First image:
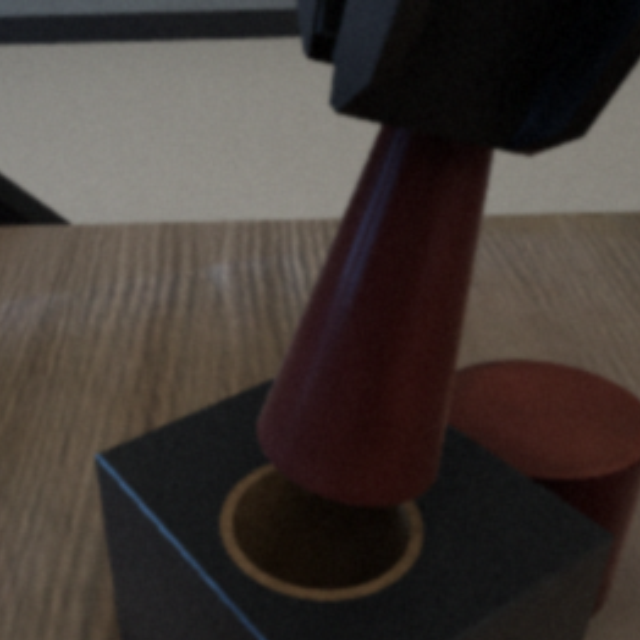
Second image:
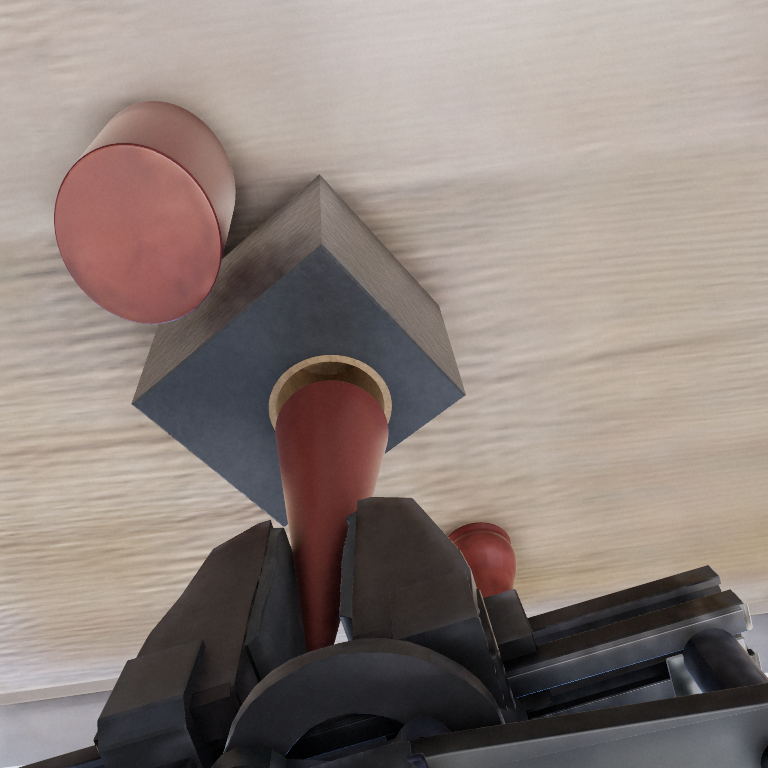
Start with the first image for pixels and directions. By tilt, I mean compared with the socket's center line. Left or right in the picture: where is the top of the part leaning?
Right
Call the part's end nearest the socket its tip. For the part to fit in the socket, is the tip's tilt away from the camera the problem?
No
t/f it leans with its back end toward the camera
false
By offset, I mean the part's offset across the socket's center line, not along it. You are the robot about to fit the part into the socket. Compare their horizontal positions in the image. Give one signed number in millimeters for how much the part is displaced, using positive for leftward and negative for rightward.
-3.0 mm
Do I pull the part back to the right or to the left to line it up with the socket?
left
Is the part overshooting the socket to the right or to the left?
right
